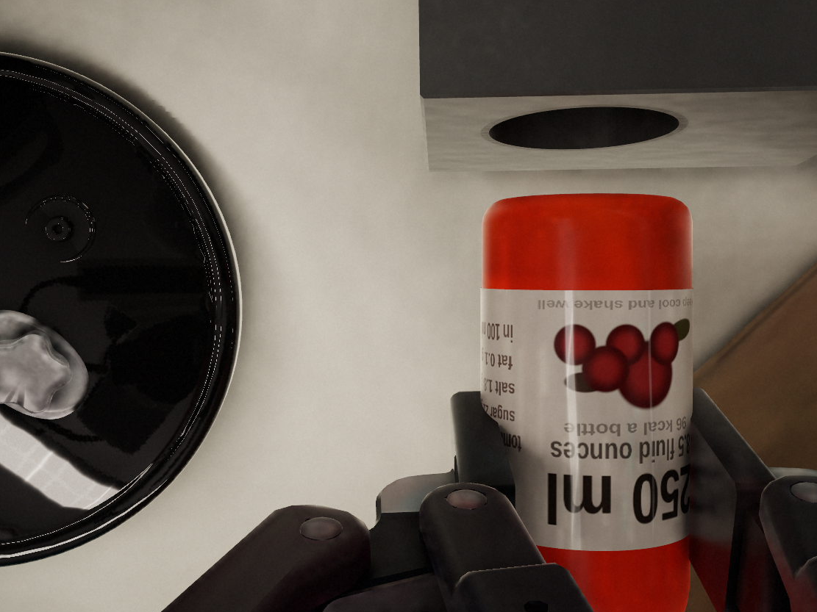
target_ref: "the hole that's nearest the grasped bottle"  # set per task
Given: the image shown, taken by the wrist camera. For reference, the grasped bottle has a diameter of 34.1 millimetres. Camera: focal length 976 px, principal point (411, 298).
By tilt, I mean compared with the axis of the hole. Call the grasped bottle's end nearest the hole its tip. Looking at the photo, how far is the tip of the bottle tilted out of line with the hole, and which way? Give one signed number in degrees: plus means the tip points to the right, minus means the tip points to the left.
2°
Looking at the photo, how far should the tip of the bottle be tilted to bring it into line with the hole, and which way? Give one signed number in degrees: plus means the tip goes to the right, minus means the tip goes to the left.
-2°
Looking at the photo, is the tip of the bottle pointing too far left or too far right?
It's pointing too far right.
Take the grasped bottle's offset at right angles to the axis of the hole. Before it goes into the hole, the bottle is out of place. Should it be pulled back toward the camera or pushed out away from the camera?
Pushed out
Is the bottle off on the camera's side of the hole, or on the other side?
the camera's side
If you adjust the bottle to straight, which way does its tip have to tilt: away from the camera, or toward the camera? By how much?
Away from the camera, 5 degrees
